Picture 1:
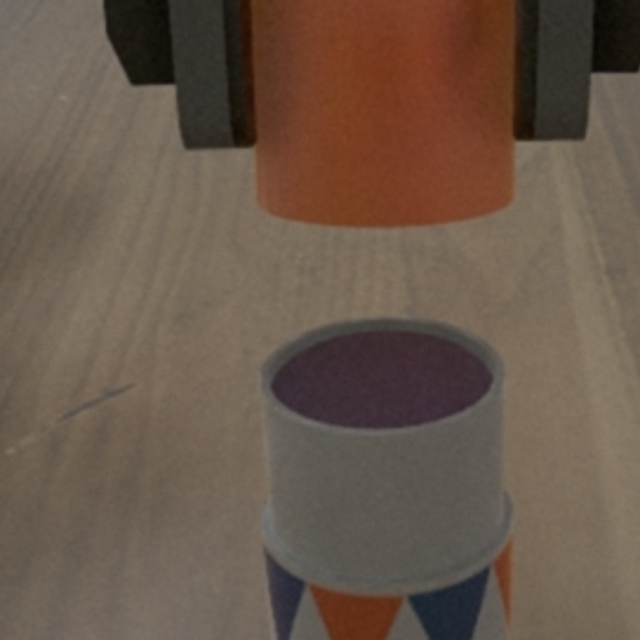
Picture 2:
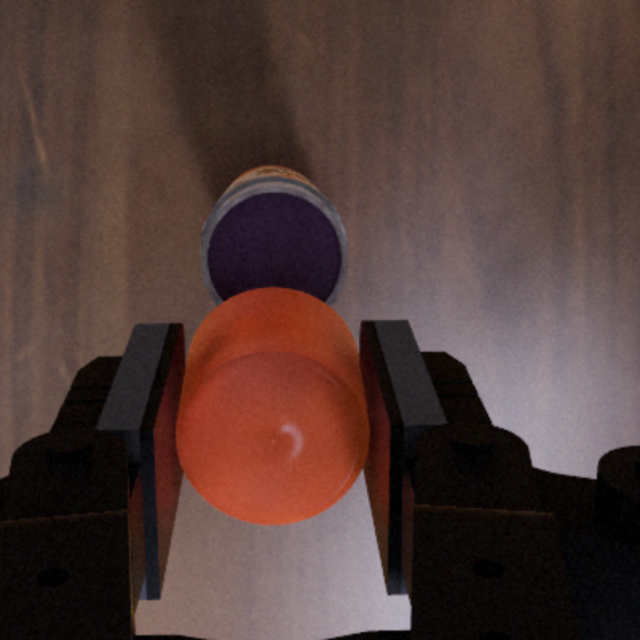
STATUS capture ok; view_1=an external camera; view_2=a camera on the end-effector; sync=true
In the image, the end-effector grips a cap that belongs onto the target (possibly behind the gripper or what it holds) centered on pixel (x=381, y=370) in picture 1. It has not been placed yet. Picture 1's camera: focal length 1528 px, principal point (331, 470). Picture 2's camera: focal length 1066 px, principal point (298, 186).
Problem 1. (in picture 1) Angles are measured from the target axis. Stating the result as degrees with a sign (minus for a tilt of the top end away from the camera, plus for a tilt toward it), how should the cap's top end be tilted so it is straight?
+10°
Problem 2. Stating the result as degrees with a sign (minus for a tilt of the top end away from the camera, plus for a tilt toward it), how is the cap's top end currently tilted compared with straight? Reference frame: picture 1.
-10°
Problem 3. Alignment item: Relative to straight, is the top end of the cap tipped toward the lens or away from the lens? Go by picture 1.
The top end is tipped 10° away from the lens.
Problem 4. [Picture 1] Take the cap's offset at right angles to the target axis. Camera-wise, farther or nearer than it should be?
Farther
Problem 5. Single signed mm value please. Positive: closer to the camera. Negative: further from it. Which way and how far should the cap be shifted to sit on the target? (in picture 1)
15.8
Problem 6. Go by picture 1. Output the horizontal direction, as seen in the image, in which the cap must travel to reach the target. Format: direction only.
left
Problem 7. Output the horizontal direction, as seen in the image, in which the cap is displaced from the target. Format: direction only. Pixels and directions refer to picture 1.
right
